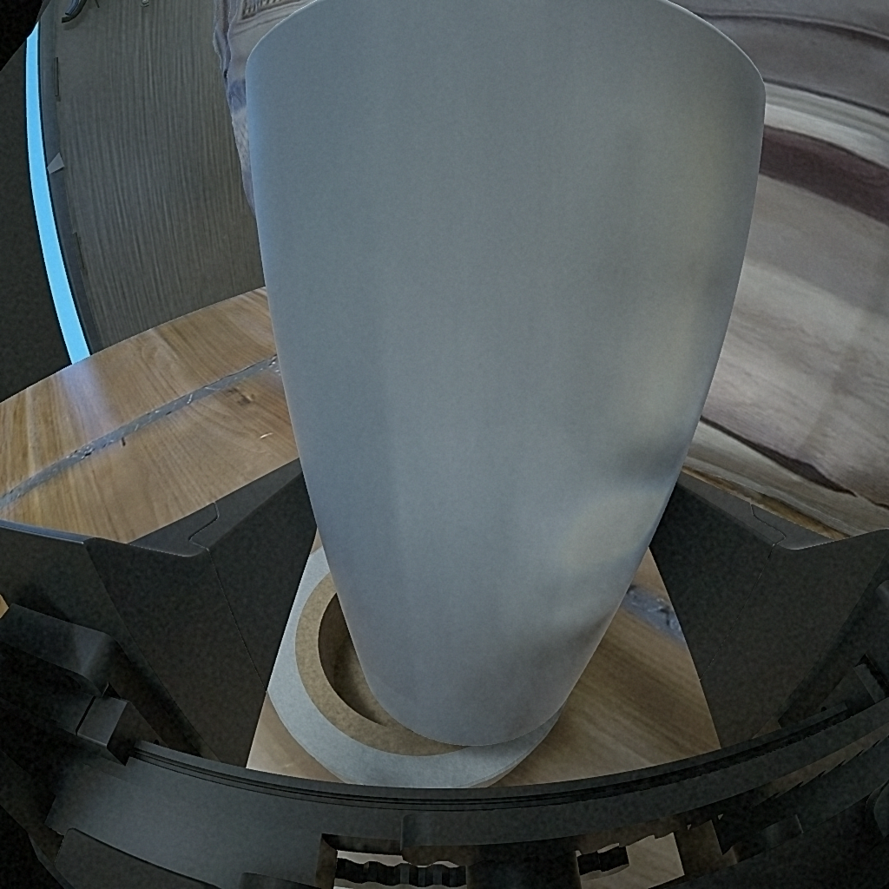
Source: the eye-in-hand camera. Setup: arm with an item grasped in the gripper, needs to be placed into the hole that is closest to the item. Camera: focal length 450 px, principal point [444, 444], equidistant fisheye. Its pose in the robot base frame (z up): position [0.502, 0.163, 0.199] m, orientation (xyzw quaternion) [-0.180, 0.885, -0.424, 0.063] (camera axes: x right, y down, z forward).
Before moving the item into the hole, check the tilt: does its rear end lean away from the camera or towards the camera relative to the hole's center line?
away
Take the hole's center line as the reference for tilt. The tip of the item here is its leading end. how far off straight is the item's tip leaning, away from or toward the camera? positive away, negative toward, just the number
-10°
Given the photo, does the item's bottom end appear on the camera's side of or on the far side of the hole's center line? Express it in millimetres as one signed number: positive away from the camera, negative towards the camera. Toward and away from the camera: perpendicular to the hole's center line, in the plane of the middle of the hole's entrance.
-13.0
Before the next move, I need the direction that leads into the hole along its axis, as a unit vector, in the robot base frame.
[0.00, 0.00, -1.00]
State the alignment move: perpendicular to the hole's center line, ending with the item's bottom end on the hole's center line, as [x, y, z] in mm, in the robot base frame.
[21.9, -6.7, 0.0]
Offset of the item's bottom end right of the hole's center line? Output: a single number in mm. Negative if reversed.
18.8
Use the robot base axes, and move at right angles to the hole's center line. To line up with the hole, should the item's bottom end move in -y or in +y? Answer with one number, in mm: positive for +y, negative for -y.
-6.7
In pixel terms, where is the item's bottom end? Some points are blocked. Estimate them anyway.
[470, 650]
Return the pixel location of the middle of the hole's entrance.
[418, 635]
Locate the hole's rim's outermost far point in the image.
[428, 556]
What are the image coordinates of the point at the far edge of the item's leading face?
[473, 575]
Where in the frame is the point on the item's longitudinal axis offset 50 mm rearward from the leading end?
[481, 538]
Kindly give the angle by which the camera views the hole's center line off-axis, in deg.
26°
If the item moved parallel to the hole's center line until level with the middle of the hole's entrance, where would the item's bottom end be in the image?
[466, 670]
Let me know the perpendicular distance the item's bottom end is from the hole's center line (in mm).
22.9 mm
